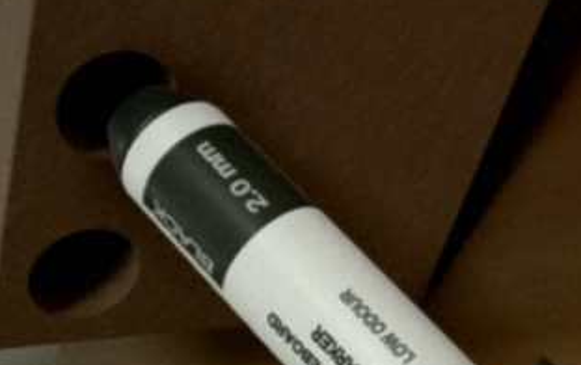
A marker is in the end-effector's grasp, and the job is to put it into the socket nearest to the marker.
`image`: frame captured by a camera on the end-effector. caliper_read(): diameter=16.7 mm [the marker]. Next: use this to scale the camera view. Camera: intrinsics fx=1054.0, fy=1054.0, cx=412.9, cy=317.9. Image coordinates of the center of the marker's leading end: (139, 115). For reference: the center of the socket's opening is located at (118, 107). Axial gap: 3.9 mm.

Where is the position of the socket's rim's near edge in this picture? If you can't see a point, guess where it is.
(87, 61)
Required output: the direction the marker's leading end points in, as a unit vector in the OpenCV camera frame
[-0.67, -0.67, 0.32]
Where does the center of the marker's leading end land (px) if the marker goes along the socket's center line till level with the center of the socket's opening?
(129, 101)
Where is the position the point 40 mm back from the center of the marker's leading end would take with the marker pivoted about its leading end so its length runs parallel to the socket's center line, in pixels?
(262, 297)
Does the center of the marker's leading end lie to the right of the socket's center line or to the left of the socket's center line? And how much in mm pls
right, 2 mm
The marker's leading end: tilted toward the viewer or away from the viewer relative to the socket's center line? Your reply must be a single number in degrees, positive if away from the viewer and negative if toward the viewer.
-16
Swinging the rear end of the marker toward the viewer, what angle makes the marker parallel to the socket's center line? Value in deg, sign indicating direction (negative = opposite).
16
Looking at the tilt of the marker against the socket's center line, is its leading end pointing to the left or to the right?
left
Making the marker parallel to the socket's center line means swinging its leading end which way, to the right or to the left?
right
